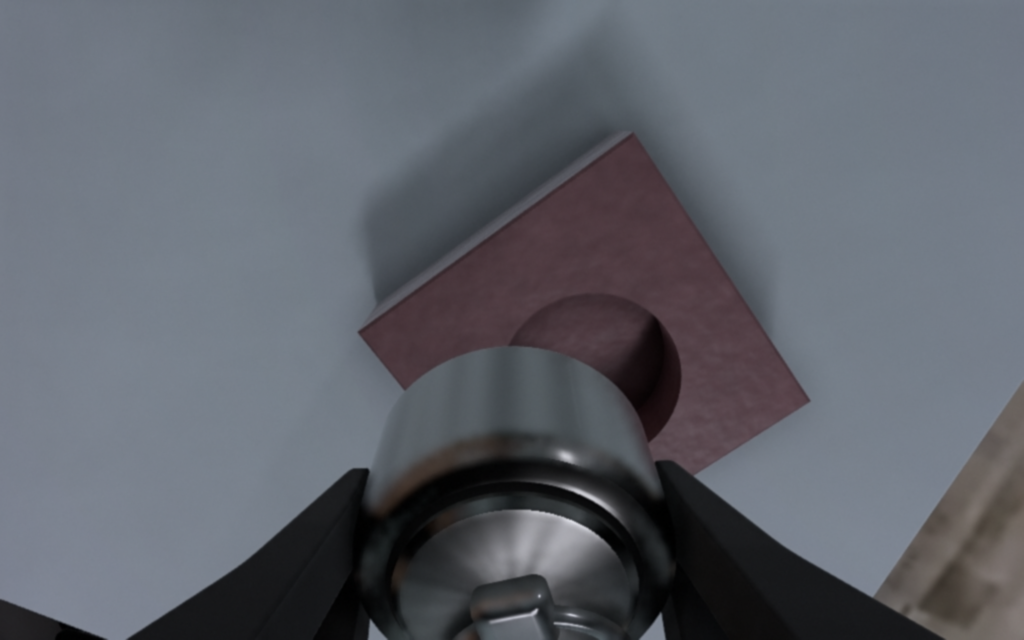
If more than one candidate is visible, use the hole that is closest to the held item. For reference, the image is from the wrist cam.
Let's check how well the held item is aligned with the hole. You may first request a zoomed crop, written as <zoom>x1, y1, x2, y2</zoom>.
<zoom>180, 40, 780, 640</zoom>
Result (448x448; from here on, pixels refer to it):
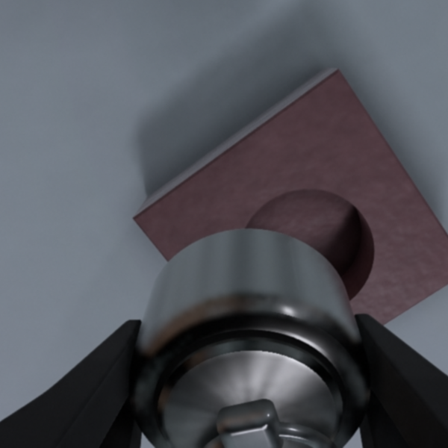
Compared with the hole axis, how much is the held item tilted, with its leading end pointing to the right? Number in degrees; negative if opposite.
1
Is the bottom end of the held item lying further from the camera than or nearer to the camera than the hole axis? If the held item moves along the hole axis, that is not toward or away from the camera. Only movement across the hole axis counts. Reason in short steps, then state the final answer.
Leading end at (248, 317), hole at (306, 254)
Gap along the axis ≈ 61.8 mm
Pushed straight in, it lands at (246, 233)
Its miss has a component of 32.0 px nearer to the camera
Scale that way ≈ 2.86 px/mm
Offset = 32.0 / 2.86 = 11.2 mm
Answer: Nearer
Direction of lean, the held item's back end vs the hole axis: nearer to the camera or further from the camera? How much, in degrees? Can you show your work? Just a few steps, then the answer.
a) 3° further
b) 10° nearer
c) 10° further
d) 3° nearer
If it were straight, the held item would be seen about 26° from end-on
It's seen about 36° from end-on
Its back end leans 36 - 26 = 10° further from the camera, so its leading end points nearer to the camera
Answer: c
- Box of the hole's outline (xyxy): [239, 189, 374, 316]
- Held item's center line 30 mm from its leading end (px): (250, 421)
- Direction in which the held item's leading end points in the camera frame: [-0.01, -0.41, 0.91]
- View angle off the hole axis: 21°
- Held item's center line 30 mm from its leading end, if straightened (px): (249, 397)
